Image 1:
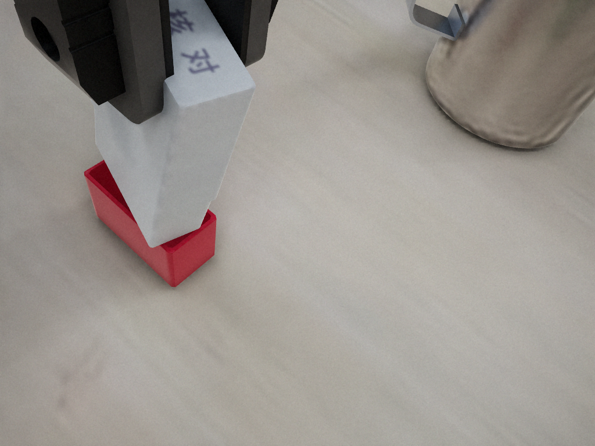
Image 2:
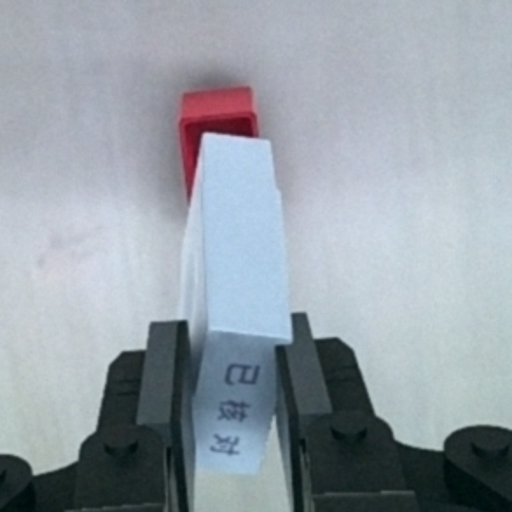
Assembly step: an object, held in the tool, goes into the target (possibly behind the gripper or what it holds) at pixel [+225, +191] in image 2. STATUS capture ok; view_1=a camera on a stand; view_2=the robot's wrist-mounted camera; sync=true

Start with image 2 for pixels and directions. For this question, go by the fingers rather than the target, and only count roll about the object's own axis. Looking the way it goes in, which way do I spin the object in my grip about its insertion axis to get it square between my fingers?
Counterclockwise

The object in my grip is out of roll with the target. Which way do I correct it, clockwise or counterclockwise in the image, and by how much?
Counterclockwise, by 14.8°.

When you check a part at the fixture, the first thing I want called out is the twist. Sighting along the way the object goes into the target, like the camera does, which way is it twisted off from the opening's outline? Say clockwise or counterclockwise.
clockwise

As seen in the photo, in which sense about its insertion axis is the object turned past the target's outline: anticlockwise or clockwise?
clockwise

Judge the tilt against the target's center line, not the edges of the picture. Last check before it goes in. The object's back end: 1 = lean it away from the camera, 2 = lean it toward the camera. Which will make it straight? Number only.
2

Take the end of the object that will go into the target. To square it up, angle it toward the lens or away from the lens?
Away from the lens

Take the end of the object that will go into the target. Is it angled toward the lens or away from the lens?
Toward the lens
